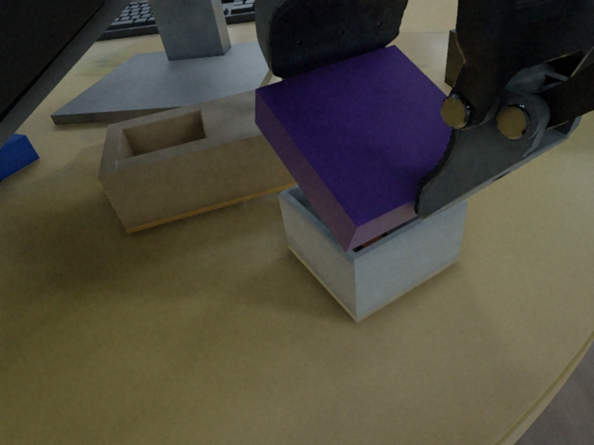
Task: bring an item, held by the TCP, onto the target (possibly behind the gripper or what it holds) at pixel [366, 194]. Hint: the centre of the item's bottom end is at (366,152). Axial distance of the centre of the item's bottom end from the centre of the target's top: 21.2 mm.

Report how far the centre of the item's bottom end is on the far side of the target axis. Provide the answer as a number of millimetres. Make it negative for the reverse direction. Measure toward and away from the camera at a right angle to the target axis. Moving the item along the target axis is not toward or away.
-0.2
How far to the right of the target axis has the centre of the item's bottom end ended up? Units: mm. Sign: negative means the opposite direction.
+0.5
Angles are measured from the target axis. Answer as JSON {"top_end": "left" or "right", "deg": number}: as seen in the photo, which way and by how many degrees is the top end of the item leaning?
{"top_end": "right", "deg": 15.2}
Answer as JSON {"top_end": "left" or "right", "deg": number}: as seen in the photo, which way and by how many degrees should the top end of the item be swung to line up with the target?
{"top_end": "left", "deg": 15.2}
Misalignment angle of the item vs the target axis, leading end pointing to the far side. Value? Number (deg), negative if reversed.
+19.0
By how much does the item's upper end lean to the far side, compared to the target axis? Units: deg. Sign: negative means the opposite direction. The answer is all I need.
-19.0
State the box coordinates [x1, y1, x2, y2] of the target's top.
[277, 147, 468, 262]
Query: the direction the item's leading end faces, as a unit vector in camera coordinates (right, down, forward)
[-0.10, 0.50, 0.86]
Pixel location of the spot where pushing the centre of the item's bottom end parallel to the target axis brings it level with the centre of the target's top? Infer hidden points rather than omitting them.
(368,195)
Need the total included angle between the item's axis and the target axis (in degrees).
24.1
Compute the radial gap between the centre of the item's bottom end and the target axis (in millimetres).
0.5
